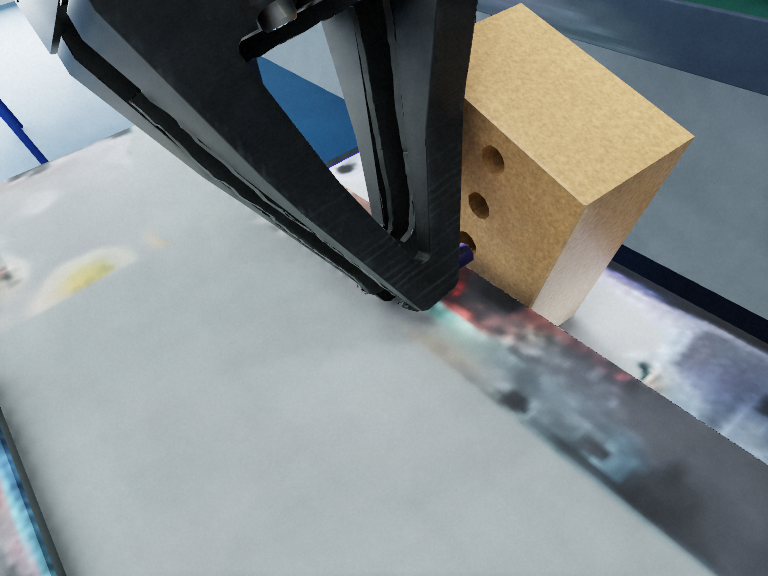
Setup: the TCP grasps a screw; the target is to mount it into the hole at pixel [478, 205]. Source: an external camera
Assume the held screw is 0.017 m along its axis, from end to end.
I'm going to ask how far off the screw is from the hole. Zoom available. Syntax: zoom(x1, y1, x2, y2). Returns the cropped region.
zoom(430, 150, 570, 290)
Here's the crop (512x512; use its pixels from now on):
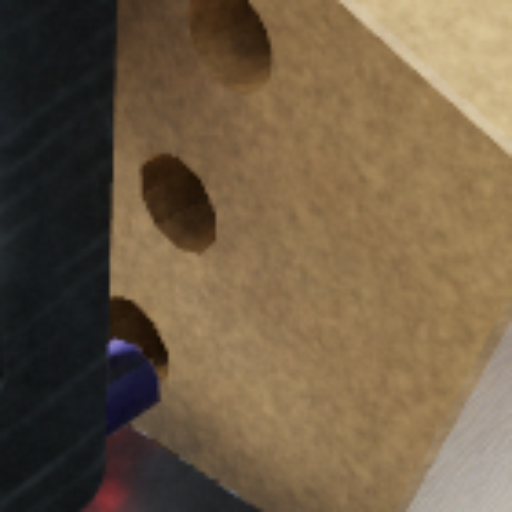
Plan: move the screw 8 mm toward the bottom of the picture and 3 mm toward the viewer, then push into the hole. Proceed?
No. That move goes the wrong way. Shift the screw 8 mm toward the top of the picture and 3 mm toward the viewer. Then push it straight in.
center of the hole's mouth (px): [177, 203]
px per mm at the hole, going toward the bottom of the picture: 16.1
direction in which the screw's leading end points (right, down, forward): [0.79, -0.50, 0.35]
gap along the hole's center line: 7 mm
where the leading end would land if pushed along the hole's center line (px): [218, 321]
